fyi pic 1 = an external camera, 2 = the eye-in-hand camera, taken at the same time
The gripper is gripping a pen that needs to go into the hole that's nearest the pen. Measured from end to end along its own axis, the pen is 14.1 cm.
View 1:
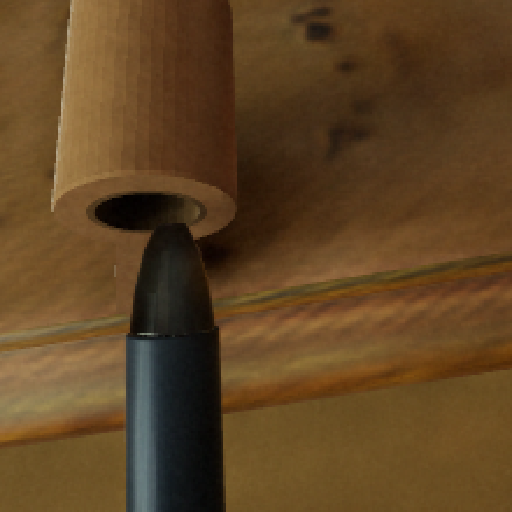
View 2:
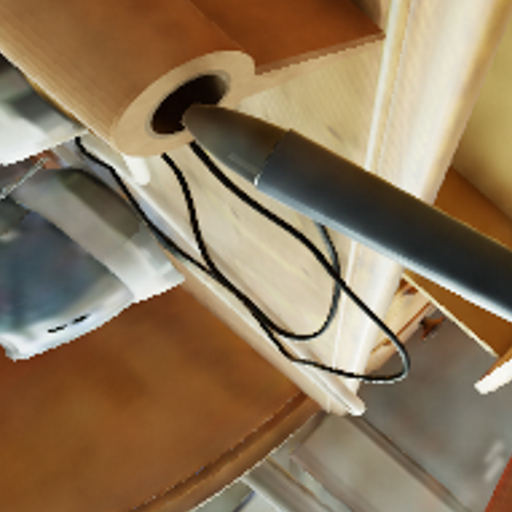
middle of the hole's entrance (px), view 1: [148, 213]
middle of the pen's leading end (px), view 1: [171, 222]
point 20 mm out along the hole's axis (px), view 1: [142, 385]
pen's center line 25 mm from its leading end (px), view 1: [175, 452]
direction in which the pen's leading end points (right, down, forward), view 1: [-0.08, -0.97, 0.22]
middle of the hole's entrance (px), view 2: [190, 104]
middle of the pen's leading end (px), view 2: [187, 112]
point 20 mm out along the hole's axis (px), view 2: [297, 197]
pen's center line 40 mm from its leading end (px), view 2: [449, 251]
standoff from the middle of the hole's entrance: 2.5 mm
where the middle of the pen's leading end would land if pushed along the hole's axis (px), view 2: [173, 100]
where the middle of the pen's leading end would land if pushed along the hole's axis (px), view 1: [171, 202]
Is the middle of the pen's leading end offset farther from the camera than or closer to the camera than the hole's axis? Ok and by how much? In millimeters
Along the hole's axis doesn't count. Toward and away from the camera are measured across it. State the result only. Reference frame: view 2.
closer, 3.9 mm
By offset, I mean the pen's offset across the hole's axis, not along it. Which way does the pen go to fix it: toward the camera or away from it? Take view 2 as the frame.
Away from the camera, 3.9 mm.
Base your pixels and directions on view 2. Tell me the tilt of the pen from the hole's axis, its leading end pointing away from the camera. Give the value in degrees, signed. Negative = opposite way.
-7
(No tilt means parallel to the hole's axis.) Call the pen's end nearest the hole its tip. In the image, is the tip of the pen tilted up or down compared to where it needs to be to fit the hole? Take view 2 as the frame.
down
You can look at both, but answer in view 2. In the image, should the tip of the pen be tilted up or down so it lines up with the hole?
up
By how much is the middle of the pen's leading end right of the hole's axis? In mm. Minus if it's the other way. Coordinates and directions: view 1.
2.6
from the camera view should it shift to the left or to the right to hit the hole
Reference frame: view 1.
to the left
